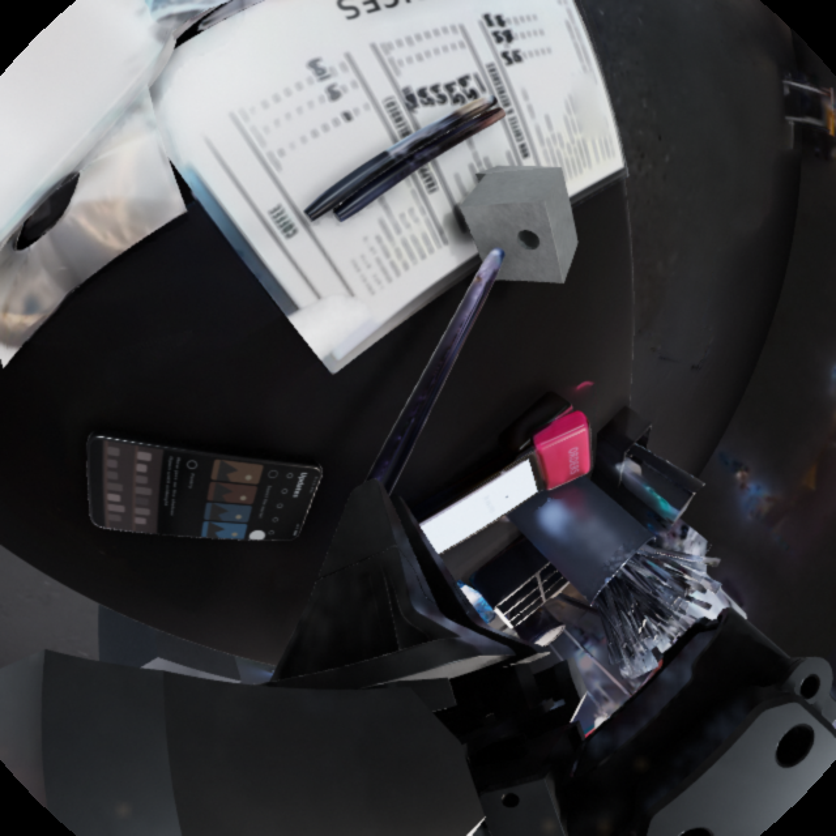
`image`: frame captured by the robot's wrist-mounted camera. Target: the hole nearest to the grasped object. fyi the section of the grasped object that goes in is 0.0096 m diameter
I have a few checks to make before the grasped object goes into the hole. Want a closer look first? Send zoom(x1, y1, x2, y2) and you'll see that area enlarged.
zoom(420, 180, 560, 320)
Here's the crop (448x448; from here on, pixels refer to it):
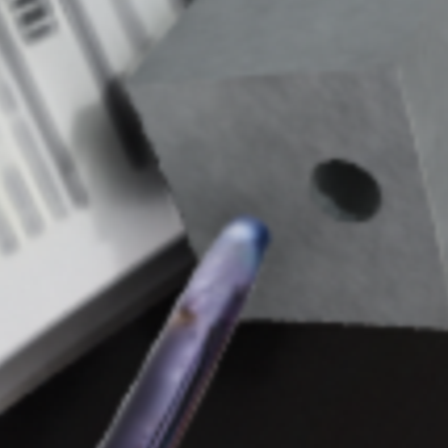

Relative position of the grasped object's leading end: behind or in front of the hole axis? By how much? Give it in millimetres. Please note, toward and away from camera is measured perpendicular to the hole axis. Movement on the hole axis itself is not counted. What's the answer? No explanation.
12.5 mm behind

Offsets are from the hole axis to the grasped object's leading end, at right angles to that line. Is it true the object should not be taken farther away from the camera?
Yes

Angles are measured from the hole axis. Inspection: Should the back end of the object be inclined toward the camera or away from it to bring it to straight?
The back end should be inclined 2° away from the camera.

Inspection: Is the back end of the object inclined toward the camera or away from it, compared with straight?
The back end is inclined 2° toward the camera.

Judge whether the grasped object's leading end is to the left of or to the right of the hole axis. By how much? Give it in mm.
10.4 mm left

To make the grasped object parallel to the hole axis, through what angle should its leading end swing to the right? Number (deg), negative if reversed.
2
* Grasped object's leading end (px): (249, 231)
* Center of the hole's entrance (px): (344, 191)
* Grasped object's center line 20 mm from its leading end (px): (212, 303)
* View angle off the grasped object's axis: 40°
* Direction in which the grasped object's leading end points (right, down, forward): [0.42, -0.83, 0.37]
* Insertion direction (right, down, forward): [0.46, -0.83, 0.33]
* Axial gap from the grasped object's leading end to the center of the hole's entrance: 6.7 mm
